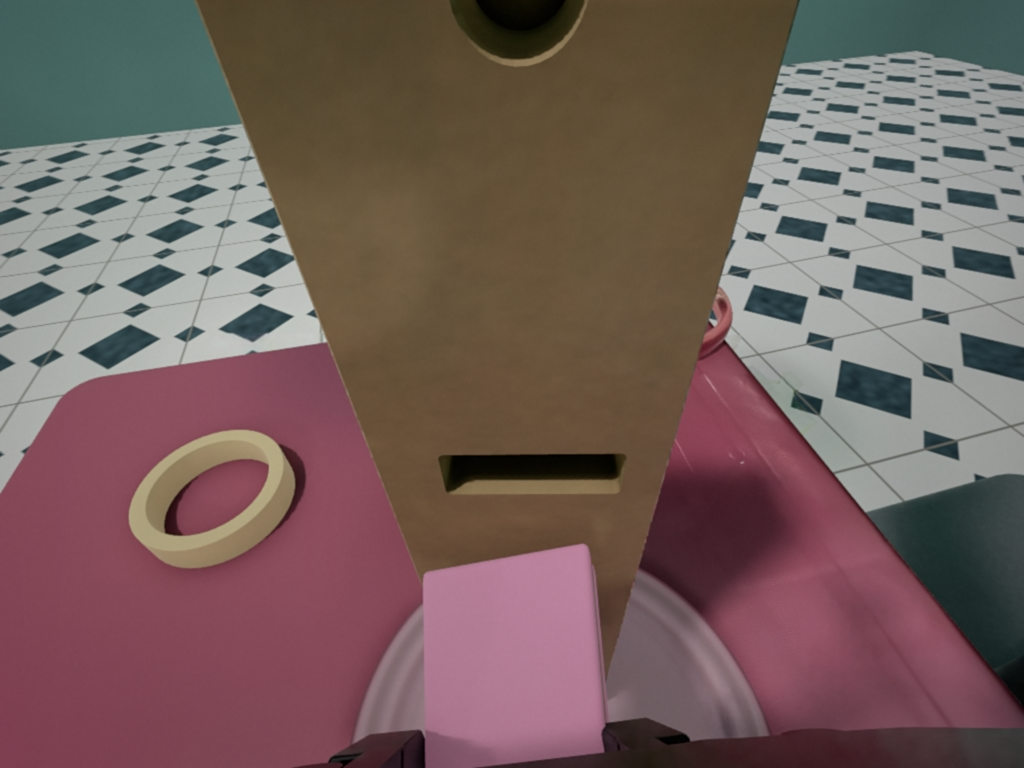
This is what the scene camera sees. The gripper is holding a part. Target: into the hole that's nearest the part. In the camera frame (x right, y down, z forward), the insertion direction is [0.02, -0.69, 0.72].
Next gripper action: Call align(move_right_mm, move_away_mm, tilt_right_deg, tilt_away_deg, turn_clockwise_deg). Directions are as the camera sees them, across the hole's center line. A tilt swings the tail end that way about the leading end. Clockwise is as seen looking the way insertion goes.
align(3.9, -14.1, -4, 2, 11)
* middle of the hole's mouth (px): [532, 475]
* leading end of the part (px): [509, 568]
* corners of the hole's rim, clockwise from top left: [437, 455], [627, 453], [620, 493], [446, 494]
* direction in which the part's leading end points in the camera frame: [-0.05, -0.67, 0.75]
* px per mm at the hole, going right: 5.6
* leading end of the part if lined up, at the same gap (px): [532, 528]
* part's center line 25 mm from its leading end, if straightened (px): [504, 731]
